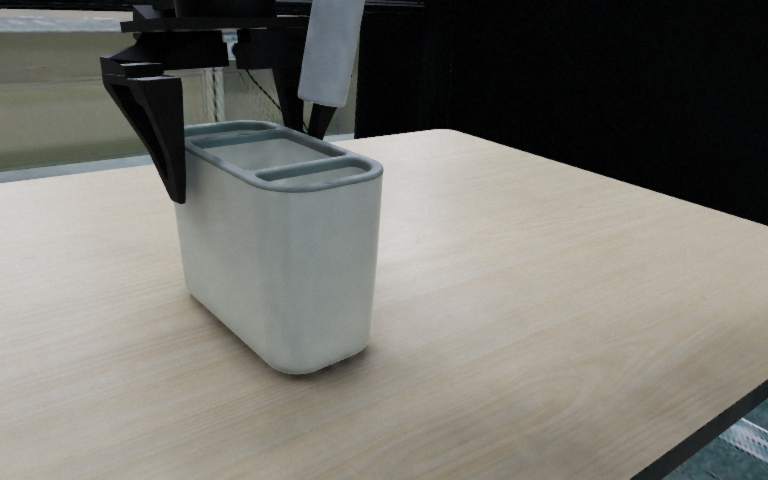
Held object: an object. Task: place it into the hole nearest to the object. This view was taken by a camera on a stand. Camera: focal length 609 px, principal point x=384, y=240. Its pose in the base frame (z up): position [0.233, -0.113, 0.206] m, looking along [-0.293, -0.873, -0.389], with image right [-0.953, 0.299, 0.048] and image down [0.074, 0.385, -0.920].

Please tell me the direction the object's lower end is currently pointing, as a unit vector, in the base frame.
[0.18, 0.04, -0.98]
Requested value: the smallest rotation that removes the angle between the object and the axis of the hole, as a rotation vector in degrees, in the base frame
[-2, 10, 0]
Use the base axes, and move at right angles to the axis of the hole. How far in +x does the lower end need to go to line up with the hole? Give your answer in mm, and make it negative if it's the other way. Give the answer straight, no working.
-0.5
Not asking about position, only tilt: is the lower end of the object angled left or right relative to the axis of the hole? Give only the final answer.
Left
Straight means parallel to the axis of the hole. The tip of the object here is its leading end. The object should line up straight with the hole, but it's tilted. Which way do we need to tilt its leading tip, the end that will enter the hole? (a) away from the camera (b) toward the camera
a
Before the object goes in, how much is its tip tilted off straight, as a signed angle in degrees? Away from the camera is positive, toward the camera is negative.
-4°
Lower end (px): x=321, y=102
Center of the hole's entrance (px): x=321, y=170
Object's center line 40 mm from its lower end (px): x=335, y=19
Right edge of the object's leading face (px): x=344, y=107
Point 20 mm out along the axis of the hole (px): x=321, y=133
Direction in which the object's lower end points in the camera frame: [-0.21, 0.93, 0.30]
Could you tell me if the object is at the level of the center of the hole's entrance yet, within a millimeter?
No
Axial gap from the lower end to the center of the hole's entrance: 35.6 mm
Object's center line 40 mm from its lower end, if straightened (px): x=321, y=17
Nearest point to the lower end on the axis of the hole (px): x=322, y=102
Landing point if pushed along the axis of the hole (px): x=320, y=170
